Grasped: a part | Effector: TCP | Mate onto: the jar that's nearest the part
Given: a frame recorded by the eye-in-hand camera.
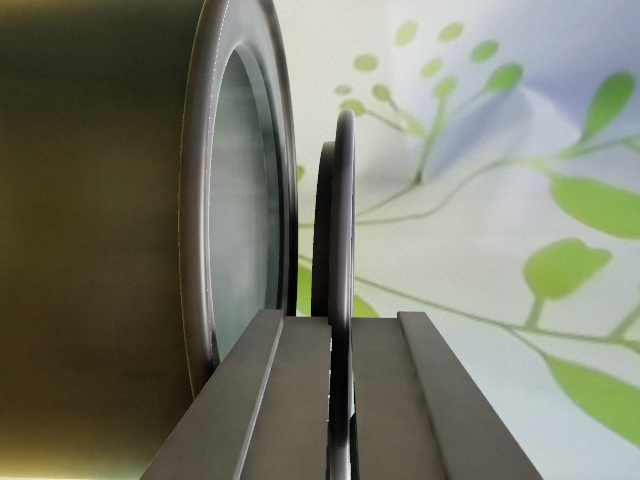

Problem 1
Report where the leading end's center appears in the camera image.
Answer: (324,300)
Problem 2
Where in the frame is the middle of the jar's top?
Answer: (271,229)
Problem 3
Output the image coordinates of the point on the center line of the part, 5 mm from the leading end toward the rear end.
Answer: (346,301)
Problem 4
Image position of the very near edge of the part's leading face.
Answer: (310,314)
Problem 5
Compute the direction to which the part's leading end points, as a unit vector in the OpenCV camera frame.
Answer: [-1.00, -0.02, 0.07]
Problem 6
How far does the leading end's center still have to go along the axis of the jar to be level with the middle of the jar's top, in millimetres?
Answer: 11 mm
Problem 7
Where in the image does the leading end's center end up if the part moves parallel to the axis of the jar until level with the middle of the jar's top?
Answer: (278,300)
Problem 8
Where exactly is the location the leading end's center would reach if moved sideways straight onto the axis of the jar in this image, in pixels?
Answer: (321,229)
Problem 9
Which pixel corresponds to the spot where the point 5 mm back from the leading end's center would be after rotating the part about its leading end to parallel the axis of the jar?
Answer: (346,301)
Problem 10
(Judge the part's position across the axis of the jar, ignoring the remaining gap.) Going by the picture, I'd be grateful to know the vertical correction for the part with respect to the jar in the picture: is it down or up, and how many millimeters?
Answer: Up, 16 mm
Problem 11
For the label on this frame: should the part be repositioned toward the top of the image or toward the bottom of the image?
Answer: Top
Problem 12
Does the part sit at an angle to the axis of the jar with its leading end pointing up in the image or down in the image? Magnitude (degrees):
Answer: Up, 0.9°
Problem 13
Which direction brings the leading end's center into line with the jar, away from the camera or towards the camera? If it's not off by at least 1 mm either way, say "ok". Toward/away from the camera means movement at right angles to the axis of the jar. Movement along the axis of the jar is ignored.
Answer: Towards
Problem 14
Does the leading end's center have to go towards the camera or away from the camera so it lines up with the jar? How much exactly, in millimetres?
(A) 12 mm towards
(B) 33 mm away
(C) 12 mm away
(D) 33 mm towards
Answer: A
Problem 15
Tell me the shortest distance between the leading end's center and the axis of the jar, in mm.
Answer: 20 mm
